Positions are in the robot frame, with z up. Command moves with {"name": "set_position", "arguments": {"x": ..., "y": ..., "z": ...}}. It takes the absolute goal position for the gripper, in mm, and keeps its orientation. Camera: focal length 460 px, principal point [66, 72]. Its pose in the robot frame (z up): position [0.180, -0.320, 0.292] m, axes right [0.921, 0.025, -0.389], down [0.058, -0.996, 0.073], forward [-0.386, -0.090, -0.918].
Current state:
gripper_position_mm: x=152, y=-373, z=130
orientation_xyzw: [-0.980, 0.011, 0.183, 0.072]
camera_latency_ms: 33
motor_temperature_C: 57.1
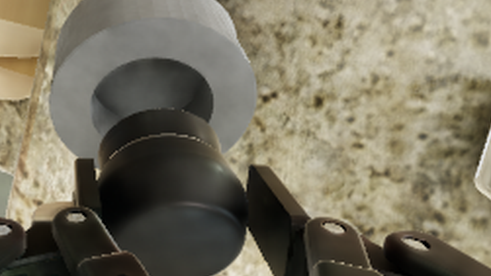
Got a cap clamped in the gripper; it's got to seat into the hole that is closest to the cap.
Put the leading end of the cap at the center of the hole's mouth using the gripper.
{"name": "set_position", "arguments": {"x": 141, "y": -360, "z": 98}}
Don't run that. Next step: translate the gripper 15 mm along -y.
{"name": "set_position", "arguments": {"x": 152, "y": -388, "z": 130}}
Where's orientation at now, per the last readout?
[-0.980, 0.011, 0.183, 0.072]
